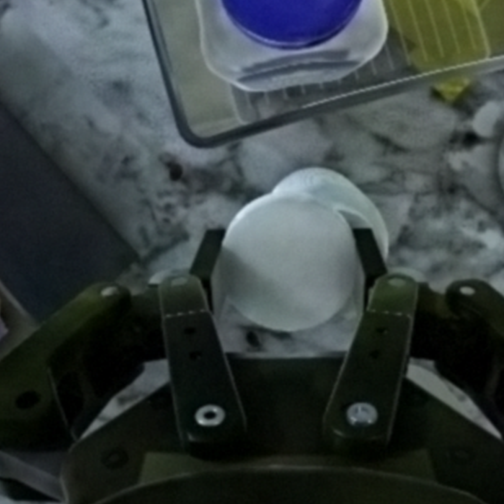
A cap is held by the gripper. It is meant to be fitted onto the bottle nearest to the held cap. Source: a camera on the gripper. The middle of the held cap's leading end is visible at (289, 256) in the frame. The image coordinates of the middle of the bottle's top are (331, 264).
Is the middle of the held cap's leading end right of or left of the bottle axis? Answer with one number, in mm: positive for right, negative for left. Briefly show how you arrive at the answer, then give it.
Leading end at (289, 256), bottle at (331, 264)
Gap along the axis ≈ 7.2 mm
Pushed straight on, it lands at (288, 251)
Its miss has a component of 39.1 px left
Scale that way ≈ 2.77 px/mm
Offset = 39.1 / 2.77 = 14.1 mm
=> -14.1
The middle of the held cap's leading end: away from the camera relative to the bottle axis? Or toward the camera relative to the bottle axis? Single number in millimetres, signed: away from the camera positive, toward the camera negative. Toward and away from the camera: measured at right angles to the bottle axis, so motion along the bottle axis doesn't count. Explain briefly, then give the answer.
Leading end at (289, 256), bottle at (331, 264)
Gap along the axis ≈ 7.2 mm
Pushed straight on, it lands at (288, 251)
Its miss has a component of 20.8 px toward the camera
Scale that way ≈ 2.66 px/mm
Offset = 20.8 / 2.66 = 7.8 mm
=> -7.8
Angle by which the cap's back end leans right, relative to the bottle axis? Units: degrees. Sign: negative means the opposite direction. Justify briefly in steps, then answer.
Leading end at (289, 256)
10 mm back along its center line: (289, 266)
If it were straight, that would be at (289, 265)
The difference has a component of 0.5 px left
At about 3.05 px/mm, that's 0.5 / 3.05 = 0.2 mm
Its back end leans asin(0.2 / 10) = 1° that way, so its leading end points right
=> -1
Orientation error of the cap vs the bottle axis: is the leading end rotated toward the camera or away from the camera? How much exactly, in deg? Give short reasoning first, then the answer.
Leading end at (289, 256)
10 mm back along its center line: (289, 266)
If it were straight, that would be at (289, 265)
The difference has a component of 1.5 px away from the camera
At about 2.93 px/mm, that's 1.5 / 2.93 = 0.5 mm
Its back end leans asin(0.5 / 10) = 3° that way, so its leading end points toward the camera
=> toward, 3°
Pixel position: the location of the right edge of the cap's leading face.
(355, 244)
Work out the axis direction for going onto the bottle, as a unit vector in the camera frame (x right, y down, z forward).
[-0.03, -0.20, 0.98]
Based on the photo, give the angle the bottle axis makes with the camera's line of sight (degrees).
17°
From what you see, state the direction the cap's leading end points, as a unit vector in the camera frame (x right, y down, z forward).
[-0.03, -0.26, 0.97]
